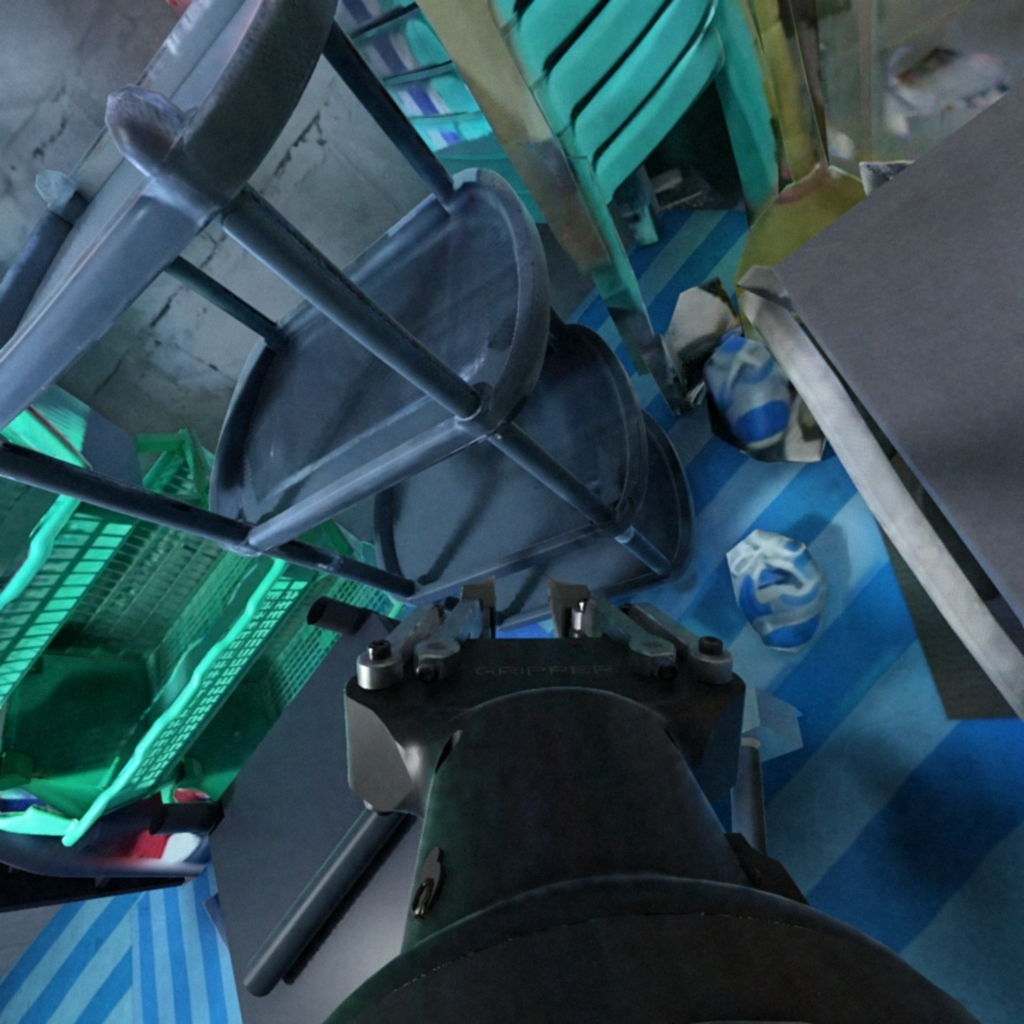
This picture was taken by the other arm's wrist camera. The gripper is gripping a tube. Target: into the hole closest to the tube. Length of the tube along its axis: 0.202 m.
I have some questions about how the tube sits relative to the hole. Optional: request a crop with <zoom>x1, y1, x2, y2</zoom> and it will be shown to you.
<zoom>670, 700, 840, 870</zoom>
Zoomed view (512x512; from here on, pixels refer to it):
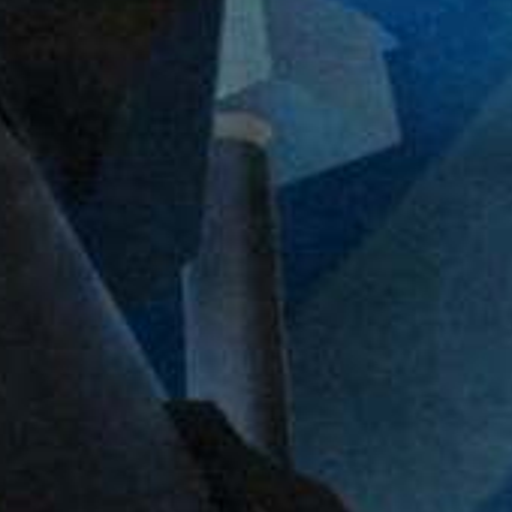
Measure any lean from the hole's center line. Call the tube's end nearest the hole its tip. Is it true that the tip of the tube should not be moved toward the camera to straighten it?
No
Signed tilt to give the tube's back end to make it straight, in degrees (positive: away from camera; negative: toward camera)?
+3°
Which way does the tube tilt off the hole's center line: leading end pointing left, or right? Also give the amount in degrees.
right, 4 degrees
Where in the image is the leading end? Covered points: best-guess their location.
(224,159)
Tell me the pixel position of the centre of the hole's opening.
(224,135)
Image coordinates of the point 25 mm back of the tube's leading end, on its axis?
(228,232)
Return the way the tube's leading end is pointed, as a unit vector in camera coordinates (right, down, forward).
[0.30, -0.60, 0.75]
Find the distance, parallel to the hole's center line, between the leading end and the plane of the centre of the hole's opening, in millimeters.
8.2 mm
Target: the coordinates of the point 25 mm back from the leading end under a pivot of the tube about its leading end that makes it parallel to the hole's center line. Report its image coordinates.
(234,234)
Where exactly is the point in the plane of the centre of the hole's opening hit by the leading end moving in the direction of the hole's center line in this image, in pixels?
(221,136)
